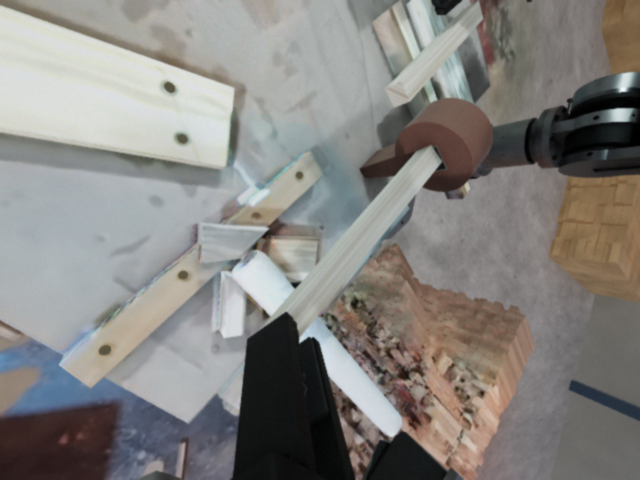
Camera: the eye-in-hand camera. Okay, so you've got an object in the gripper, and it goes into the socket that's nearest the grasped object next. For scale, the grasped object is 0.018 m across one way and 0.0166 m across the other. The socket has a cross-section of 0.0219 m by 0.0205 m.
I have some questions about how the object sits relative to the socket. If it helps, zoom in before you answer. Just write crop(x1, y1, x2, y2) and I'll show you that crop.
crop(380, 110, 480, 210)
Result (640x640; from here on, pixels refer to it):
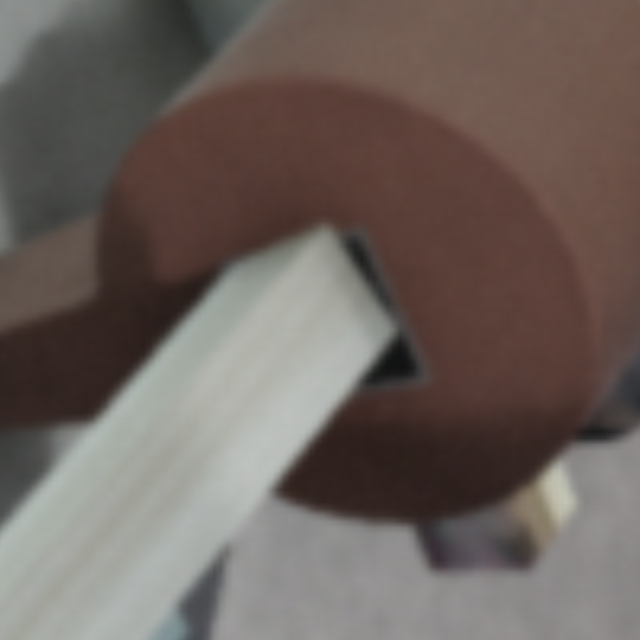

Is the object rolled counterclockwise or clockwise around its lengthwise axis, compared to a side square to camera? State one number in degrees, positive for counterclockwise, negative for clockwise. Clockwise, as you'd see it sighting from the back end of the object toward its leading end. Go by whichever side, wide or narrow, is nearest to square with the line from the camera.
-22.8

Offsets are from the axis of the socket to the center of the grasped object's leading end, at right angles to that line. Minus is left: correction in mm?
3 mm

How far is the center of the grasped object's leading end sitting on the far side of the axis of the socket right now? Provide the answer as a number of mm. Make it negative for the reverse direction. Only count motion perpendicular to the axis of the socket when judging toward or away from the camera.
-3

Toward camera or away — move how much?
3 mm away from the camera.

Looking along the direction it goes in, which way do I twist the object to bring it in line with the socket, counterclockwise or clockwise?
Twist it 9.8° clockwise.

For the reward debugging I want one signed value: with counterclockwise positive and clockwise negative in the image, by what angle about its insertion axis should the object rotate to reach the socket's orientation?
-9.8°

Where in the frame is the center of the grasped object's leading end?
(314, 297)

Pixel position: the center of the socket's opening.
(322, 321)

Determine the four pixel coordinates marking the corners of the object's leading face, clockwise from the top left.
(231, 265), (327, 221), (400, 331), (302, 367)

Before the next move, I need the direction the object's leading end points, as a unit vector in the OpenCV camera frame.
[0.64, -0.70, 0.33]

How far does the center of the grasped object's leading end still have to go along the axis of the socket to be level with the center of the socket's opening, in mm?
0 mm

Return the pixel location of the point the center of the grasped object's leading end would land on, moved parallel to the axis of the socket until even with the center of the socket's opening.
(315, 296)

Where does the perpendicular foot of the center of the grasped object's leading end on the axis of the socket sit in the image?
(322, 322)
